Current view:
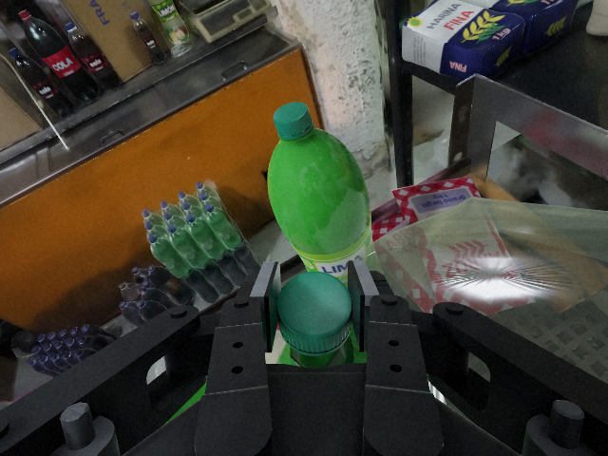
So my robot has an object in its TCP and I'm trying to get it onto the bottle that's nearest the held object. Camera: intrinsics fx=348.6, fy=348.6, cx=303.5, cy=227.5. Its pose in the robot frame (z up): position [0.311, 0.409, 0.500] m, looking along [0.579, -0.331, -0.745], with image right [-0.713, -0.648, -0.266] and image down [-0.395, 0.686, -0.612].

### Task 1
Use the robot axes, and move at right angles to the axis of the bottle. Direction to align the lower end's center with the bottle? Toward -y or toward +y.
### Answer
+y
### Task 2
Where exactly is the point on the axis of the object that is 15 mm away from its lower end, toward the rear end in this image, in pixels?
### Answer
(314, 303)
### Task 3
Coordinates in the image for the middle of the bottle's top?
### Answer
(314, 342)
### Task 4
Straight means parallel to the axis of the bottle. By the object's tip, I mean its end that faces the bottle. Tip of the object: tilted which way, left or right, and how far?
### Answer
13° to the left
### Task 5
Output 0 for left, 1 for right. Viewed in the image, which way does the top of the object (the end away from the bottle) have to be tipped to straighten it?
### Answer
0
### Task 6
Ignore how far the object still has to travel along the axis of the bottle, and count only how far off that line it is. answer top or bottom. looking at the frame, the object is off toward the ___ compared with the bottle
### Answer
top
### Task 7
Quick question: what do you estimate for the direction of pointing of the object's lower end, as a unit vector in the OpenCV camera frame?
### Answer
[0.04, 0.65, 0.76]
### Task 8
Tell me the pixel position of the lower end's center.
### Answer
(315, 320)
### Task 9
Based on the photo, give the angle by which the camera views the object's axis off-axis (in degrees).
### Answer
26°
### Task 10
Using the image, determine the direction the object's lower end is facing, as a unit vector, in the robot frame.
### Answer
[0.15, 0.17, -0.97]
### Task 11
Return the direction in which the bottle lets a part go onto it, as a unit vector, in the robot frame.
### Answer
[0.00, 0.00, -1.00]
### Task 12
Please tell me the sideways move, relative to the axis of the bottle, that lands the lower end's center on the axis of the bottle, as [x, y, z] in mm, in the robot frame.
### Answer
[2.3, 5.2, 0.0]
